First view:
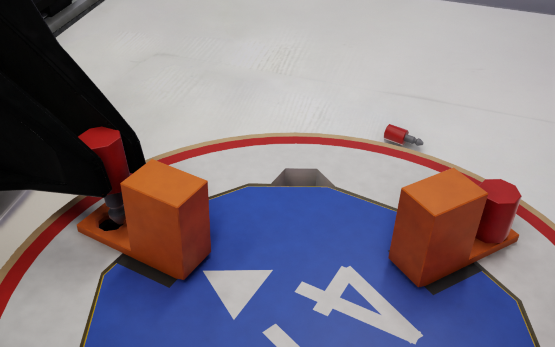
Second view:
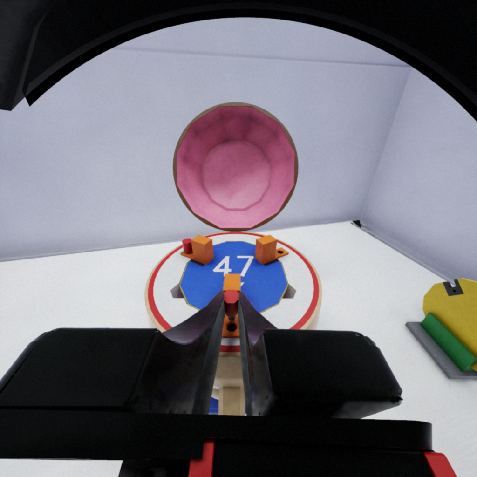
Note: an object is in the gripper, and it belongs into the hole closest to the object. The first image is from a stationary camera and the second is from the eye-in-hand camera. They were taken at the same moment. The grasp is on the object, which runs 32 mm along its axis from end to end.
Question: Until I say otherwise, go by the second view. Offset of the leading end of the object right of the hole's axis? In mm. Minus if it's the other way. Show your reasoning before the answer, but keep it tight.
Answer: Leading end at [232, 320], hole at [231, 326]
Gap along the axis ≈ 1.4 mm
Pushed straight in, it lands at [232, 321]
Its miss has a component of 0.5 px right
Scale that way ≈ 1.24 px/mm
Offset = 0.5 / 1.24 = 0.4 mm
Answer: +0.4
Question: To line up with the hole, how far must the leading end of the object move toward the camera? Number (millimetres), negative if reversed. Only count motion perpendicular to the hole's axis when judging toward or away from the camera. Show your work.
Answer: The second view: leading end at [232, 320], hole at [231, 326]
The first view: leading end at [120, 222], hole at [110, 220]
Let g be the gap along the axis, d the offset away from the second view's camera, and s the offset to the right in the second view
s ≈ 0.4 mm
In the second view it looks 4.5 mm out along the axis: 0.57 g + 0.82 d = 4.5
In the first view it looks -1.1 mm out along the axis: 0.76 g - 0.45 d - 0.47 s = -1.1
Solving: g = 1.5 mm, d = 4.5 mm
Answer: +4.5
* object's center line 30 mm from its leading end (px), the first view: [99, 141]
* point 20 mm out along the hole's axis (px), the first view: [101, 170]
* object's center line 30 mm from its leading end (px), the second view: [231, 297]
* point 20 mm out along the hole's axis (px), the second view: [231, 309]
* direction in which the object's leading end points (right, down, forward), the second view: [0.00, 0.81, 0.59]
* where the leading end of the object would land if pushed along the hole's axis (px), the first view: [121, 225]
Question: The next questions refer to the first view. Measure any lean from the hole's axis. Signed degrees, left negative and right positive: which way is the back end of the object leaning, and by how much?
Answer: -4°
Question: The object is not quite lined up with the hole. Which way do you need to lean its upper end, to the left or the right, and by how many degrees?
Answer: To the right, 4°
